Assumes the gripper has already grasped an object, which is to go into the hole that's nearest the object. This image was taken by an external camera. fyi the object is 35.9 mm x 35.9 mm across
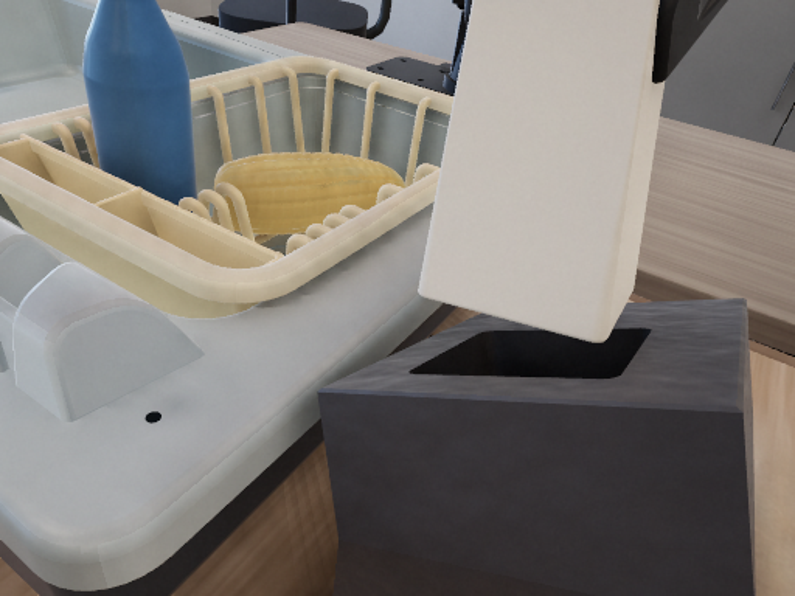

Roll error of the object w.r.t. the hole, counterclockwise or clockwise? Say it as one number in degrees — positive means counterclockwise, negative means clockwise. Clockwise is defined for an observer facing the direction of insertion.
2
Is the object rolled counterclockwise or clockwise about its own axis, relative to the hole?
counterclockwise
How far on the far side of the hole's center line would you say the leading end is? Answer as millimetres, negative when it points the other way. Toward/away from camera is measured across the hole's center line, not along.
-0.3
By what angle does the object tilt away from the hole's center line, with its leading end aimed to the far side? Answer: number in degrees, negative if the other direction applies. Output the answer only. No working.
14
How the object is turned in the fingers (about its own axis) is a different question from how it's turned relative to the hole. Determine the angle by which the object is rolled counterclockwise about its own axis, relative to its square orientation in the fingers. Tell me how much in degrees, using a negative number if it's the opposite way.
3
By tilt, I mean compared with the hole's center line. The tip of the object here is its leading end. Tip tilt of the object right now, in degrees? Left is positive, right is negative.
+14°
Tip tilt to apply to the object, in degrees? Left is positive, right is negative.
-14°
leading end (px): (530, 294)
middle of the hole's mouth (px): (535, 349)
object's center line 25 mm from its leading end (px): (551, 172)
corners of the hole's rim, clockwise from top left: (403, 374), (482, 330), (653, 327), (618, 379)
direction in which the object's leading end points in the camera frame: [-0.07, 0.92, 0.39]
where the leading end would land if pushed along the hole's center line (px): (535, 349)
